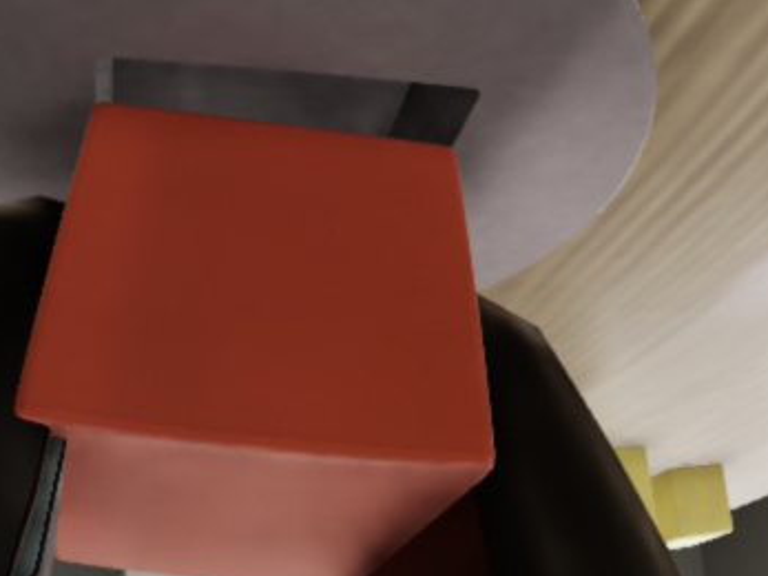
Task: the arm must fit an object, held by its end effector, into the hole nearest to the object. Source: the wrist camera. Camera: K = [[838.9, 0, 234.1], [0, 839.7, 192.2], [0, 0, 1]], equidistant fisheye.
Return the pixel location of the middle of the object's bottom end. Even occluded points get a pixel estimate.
[256, 235]
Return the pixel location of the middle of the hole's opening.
[267, 179]
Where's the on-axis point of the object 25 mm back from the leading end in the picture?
[237, 493]
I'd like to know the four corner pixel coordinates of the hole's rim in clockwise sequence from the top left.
[94, 56], [483, 89], [386, 264], [102, 248]
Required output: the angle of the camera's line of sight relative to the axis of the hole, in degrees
56.6°
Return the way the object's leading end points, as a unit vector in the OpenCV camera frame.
[0.07, -0.73, 0.68]
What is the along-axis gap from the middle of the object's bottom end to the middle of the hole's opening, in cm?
0.52 cm
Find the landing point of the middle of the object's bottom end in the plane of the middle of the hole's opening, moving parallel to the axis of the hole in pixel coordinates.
[255, 187]
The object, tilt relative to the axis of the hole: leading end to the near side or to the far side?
Far side
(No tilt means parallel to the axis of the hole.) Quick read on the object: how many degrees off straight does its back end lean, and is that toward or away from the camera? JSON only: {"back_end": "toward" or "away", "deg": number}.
{"back_end": "toward", "deg": 10.3}
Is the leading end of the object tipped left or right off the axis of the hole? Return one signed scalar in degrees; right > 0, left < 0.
3.4
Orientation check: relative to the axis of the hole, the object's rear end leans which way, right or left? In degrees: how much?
Left, 3.4°
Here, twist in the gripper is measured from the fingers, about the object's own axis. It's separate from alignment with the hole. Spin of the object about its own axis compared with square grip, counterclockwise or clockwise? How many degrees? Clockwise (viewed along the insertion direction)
Counterclockwise, 5.7°
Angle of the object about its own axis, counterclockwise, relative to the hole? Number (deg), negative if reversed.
1.0
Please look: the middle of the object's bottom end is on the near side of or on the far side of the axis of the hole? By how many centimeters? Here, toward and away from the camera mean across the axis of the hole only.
Far side, 0.13 cm
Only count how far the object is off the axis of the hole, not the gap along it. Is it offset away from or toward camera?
Away
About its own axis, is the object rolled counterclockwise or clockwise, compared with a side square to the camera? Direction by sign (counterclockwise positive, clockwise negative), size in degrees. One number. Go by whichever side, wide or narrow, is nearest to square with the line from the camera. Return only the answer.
-4.4
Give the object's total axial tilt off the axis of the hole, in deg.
10.8°
